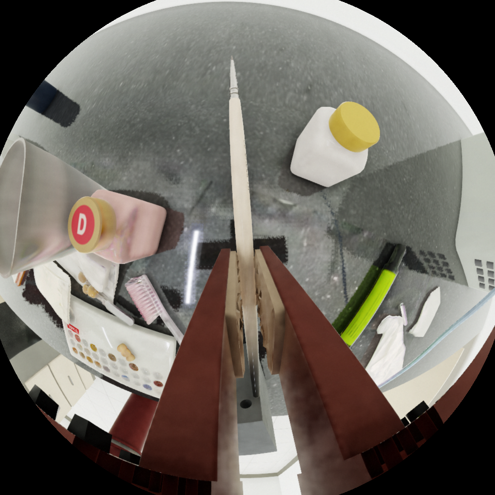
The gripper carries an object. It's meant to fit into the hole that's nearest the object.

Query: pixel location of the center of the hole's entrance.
[245, 403]
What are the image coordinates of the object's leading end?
[256, 396]
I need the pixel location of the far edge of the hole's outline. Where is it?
[244, 399]
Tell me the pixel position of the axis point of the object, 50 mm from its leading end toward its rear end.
[250, 326]
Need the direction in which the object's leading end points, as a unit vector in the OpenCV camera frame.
[0.07, 0.99, 0.10]
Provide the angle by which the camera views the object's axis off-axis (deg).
37°
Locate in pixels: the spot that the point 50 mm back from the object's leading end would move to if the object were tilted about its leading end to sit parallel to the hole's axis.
[232, 328]
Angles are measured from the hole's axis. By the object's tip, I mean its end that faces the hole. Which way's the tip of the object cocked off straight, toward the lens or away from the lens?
Away
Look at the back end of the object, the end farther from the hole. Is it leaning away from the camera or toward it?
Toward it
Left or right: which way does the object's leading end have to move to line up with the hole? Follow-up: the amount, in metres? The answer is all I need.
Left, 0.0072 m
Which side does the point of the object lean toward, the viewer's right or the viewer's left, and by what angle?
The viewer's left, 9°
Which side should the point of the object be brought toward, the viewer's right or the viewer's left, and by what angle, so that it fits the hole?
The viewer's right, 9°
